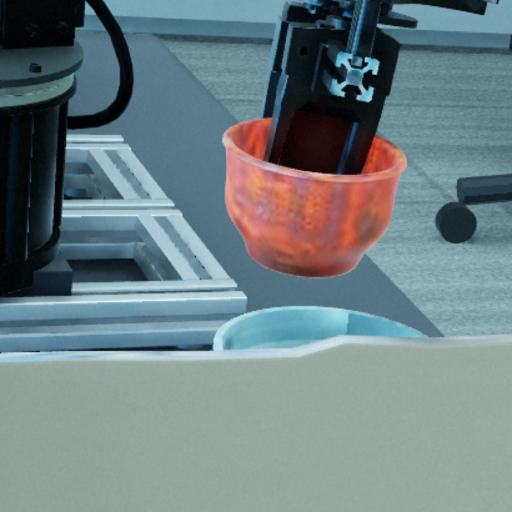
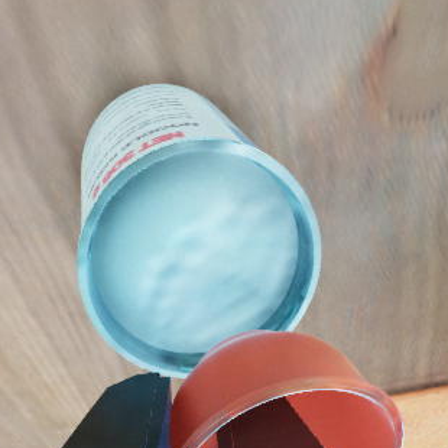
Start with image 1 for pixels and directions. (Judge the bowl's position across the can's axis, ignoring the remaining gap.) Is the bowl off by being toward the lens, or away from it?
Toward the lens, 6.8 mm.
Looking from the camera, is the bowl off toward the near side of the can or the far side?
Near side
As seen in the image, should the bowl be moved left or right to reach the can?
Right
